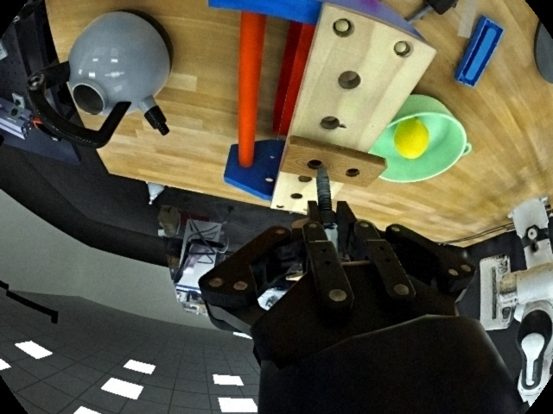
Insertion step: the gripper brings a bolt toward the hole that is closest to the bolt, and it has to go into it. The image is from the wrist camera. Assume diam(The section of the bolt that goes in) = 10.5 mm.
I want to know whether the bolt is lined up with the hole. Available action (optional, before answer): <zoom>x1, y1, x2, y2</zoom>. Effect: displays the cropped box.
<zoom>270, 130, 370, 230</zoom>
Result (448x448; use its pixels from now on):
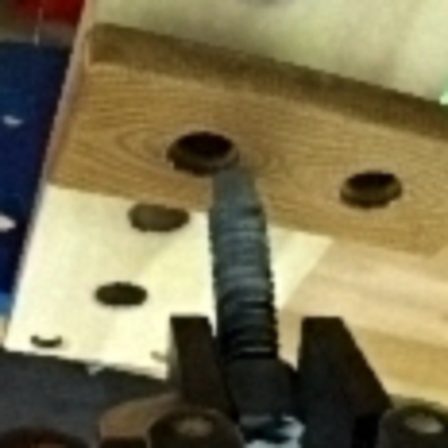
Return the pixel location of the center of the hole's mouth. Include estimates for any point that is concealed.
(202, 155)
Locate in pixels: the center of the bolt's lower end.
(232, 178)
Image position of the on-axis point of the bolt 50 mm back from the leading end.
(253, 422)
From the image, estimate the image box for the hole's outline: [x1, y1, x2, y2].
[167, 134, 237, 174]
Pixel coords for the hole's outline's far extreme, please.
(203, 174)
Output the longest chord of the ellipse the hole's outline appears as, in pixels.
70 px
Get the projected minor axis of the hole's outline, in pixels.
40 px
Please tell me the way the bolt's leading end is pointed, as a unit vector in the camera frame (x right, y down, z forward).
[0.02, -0.90, 0.44]
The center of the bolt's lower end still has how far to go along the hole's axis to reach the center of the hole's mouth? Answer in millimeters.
1.9 mm
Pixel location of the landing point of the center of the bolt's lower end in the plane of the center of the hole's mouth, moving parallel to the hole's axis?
(232, 170)
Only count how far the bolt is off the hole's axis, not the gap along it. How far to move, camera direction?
5.4 mm toward the camera.
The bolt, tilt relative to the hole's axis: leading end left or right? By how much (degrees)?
Left, 3.2°
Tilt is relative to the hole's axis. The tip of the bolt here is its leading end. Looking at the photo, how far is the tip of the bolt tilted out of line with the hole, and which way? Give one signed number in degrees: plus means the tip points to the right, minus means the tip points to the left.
-3.2°
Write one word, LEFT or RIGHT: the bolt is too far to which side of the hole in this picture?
RIGHT
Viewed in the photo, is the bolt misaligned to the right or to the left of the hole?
Right
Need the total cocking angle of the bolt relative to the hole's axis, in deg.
3.3°
